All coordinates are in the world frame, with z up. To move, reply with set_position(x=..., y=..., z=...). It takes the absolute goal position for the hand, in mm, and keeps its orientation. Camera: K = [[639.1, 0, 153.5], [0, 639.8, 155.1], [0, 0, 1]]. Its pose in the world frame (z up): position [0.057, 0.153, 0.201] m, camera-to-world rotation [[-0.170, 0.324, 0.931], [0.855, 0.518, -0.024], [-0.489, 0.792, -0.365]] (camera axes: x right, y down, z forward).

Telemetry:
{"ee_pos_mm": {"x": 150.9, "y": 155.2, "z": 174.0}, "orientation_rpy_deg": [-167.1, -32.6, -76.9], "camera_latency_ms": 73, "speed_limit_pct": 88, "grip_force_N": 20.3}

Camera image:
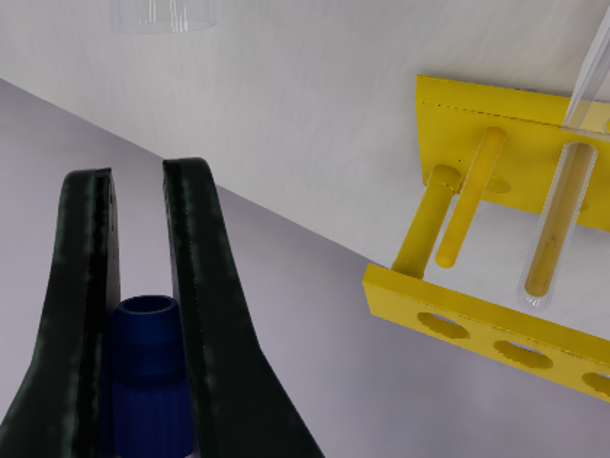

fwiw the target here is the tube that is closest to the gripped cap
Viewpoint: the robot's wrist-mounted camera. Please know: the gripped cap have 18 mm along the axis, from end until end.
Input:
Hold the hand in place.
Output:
set_position(x=150.9, y=155.2, z=174.0)
